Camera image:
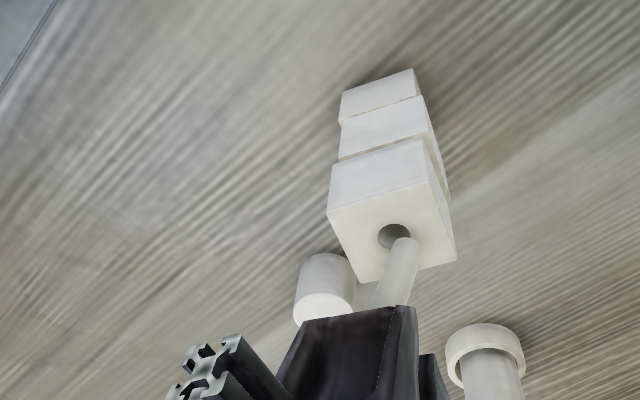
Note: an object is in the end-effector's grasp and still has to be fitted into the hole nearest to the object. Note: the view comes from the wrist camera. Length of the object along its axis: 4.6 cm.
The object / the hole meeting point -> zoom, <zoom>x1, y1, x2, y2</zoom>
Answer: <zoom>360, 200, 500, 340</zoom>
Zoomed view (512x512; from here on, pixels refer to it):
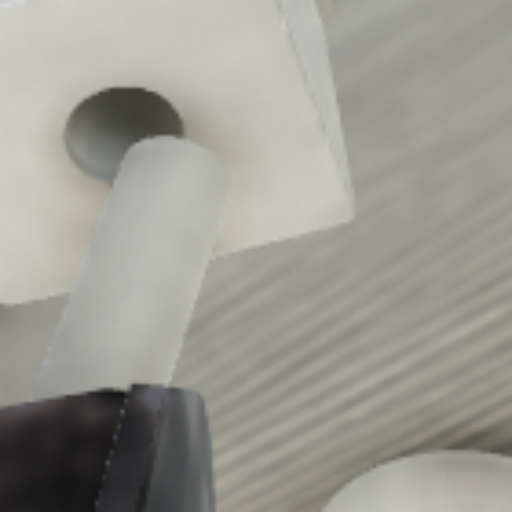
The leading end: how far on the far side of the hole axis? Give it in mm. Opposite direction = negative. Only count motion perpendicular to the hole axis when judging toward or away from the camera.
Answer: 2.2
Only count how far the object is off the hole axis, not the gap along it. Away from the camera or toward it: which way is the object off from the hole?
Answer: away
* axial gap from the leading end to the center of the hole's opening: 2.1 mm
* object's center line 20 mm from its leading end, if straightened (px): x=191, y=355
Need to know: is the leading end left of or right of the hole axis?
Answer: right
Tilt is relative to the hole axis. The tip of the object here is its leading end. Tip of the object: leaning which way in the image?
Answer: Right
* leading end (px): x=177, y=173
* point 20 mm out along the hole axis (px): x=131, y=312
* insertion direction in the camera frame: [0.09, -0.56, 0.83]
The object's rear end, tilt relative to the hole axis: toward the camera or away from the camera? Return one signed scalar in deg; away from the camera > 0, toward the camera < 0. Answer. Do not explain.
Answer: 6
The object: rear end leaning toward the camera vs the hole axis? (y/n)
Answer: no
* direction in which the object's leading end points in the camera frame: [0.36, -0.63, 0.68]
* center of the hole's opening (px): x=124, y=136
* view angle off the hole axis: 38 degrees
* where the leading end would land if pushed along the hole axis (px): x=176, y=156
